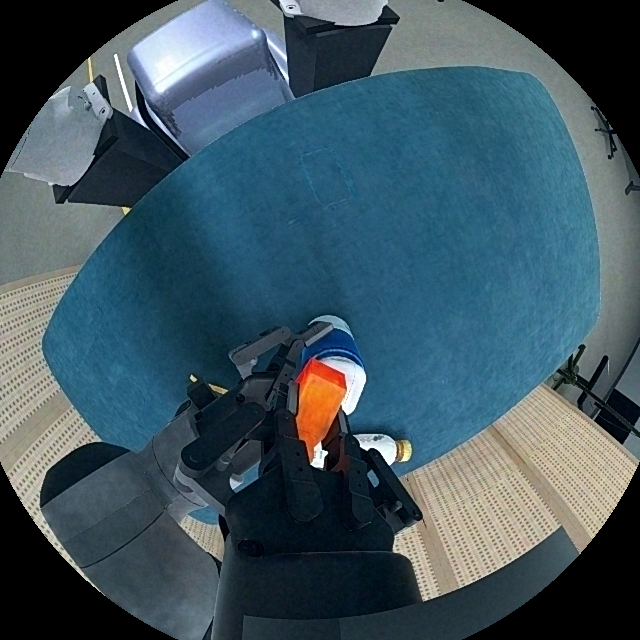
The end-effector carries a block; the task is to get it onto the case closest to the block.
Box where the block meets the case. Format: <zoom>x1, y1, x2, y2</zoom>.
<zoom>230, 310, 410, 490</zoom>
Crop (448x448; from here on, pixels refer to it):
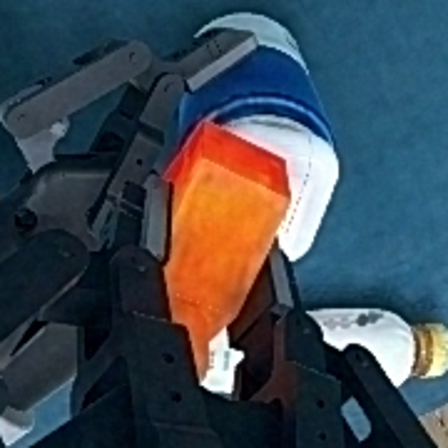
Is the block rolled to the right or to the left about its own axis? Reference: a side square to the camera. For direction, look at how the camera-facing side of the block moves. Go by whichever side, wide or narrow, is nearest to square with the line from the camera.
Right
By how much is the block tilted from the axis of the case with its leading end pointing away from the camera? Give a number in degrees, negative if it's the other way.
-5
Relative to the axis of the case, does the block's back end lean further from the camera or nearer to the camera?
Further
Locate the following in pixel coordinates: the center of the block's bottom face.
(195, 205)
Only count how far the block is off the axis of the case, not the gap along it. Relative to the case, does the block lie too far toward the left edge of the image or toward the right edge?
It lies too far toward the left edge.
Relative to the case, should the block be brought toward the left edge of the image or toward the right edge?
It should be brought toward the right edge.
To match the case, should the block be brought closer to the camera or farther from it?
Farther
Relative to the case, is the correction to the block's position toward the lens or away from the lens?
Away from the lens
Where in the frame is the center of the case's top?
(267, 214)
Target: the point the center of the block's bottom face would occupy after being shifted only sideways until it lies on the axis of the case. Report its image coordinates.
(269, 221)
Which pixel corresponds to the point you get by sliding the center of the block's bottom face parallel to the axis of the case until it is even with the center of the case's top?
(195, 198)
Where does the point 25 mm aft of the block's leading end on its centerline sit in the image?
(193, 259)
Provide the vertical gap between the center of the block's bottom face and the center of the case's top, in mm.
4.2
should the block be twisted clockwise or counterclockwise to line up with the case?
counterclockwise
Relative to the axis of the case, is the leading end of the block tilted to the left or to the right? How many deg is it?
4° right
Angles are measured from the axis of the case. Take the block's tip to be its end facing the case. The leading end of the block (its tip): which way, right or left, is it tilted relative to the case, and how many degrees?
Right, 4°
